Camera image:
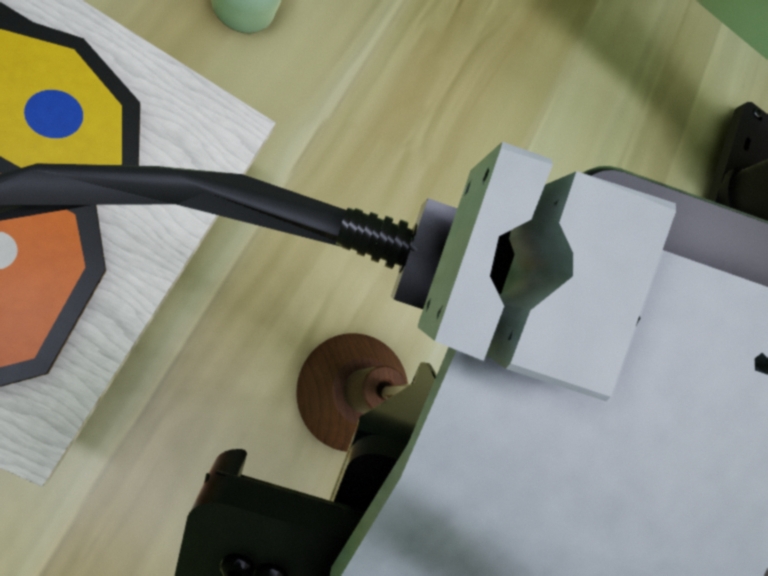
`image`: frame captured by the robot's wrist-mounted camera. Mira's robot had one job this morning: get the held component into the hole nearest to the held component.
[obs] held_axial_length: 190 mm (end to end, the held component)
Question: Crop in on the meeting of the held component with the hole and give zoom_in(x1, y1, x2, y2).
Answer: zoom_in(350, 340, 450, 440)
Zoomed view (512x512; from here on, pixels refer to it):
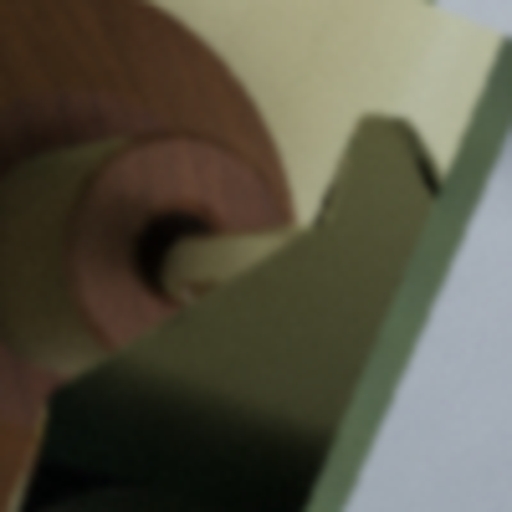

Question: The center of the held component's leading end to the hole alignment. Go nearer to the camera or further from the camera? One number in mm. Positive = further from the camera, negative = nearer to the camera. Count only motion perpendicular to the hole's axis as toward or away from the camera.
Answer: -0.4

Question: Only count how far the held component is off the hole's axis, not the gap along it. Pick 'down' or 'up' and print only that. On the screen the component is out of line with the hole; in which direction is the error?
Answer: down

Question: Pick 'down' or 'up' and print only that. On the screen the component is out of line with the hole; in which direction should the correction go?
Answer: up
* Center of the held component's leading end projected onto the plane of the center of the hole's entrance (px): (185, 271)
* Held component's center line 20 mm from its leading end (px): (215, 270)
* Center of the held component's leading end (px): (191, 271)
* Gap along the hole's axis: 1.6 mm

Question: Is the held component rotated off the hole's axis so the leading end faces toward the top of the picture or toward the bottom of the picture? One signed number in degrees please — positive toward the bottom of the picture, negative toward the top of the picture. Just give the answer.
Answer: 0
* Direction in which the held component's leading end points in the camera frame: [-0.12, 0.18, 0.98]
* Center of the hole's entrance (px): (181, 252)

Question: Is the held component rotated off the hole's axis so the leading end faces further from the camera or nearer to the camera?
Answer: Further
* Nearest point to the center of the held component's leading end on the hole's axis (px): (186, 252)
